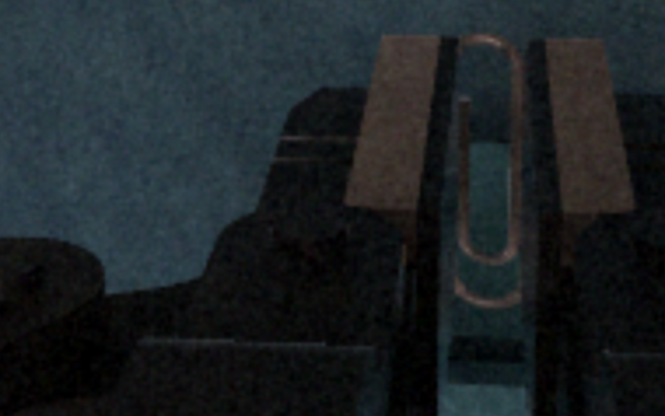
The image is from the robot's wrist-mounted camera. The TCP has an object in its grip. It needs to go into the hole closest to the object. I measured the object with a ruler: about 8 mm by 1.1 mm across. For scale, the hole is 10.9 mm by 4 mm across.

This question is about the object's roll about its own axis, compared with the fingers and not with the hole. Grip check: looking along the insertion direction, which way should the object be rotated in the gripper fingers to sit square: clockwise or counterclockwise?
Counterclockwise
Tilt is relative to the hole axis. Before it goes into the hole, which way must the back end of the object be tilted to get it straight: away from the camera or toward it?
The back end must be tilted 2° away from the camera.
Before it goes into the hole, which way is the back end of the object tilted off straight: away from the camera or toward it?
The back end is tilted 2° toward the camera.
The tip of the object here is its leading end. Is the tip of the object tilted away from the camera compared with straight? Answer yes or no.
yes
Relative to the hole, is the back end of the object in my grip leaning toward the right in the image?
Yes
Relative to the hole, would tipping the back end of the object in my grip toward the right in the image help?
No
